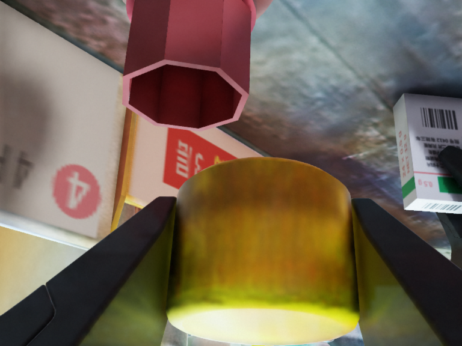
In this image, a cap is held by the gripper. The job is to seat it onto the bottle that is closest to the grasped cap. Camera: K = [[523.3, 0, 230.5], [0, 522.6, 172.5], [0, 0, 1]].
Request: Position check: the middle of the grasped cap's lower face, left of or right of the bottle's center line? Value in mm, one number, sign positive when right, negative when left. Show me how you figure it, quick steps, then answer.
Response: Leading end at (263, 194), bottle at (184, 99)
Gap along the axis ≈ 22.3 mm
Pushed straight on, it lands at (264, 100)
Its miss has a component of 80.2 px right
Scale that way ≈ 4.57 px/mm
Offset = 80.2 / 4.57 = 17.5 mm
Answer: 17.5
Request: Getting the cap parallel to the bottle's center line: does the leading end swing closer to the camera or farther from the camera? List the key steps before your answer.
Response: If it were straight, the cap would be seen about 68° from end-on
It's seen about 64° from end-on
Its back end leans 68 - 64 = 4° closer to the camera, so its leading end points farther from the camera
Answer: closer
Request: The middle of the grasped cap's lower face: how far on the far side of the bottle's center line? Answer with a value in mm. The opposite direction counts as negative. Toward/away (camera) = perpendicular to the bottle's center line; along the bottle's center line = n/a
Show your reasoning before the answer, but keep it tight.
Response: Leading end at (263, 194), bottle at (184, 99)
Gap along the axis ≈ 22.3 mm
Pushed straight on, it lands at (264, 100)
Its miss has a component of 3.4 px closer to the camera
Scale that way ≈ 2.49 px/mm
Offset = 3.4 / 2.49 = 1.4 mm
Answer: -1.4
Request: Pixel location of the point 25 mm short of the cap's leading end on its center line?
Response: (261, 320)
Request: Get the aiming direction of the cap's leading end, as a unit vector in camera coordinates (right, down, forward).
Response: [0.04, -0.88, 0.48]
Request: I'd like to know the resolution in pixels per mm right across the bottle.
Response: 4.6
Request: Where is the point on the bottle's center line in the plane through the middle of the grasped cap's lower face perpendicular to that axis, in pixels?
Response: (175, 193)
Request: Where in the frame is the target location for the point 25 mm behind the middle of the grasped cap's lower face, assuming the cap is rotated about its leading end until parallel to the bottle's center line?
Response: (261, 322)
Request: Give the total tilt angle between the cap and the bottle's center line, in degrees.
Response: 4°
